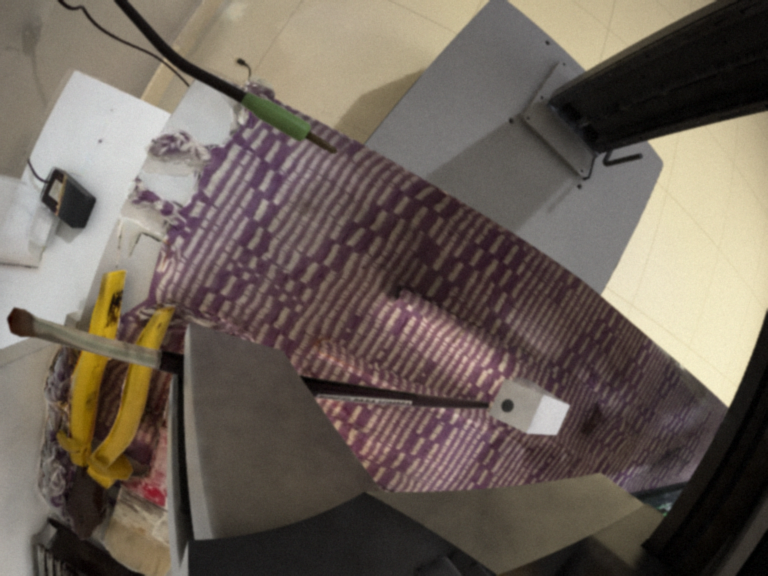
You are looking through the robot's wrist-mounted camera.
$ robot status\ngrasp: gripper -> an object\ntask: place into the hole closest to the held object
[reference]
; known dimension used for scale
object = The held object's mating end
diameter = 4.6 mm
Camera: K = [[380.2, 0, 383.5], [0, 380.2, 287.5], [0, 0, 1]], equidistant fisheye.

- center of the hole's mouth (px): x=507, y=405
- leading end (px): x=487, y=405
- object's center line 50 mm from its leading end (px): x=415, y=400
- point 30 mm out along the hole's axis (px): x=479, y=398
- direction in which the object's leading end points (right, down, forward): [0.71, 0.27, 0.65]
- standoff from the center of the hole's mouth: 1.1 mm
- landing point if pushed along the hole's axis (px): x=488, y=405
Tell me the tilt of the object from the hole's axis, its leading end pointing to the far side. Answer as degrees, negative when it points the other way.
-6
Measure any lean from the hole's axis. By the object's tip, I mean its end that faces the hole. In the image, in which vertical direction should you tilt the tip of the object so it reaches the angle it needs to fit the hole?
Down
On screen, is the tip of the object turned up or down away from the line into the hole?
up
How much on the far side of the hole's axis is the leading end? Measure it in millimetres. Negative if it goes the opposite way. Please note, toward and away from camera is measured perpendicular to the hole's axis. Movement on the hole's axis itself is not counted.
9.2
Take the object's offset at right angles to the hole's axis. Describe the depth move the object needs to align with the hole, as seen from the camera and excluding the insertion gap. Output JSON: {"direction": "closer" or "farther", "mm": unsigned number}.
{"direction": "closer", "mm": 9.2}
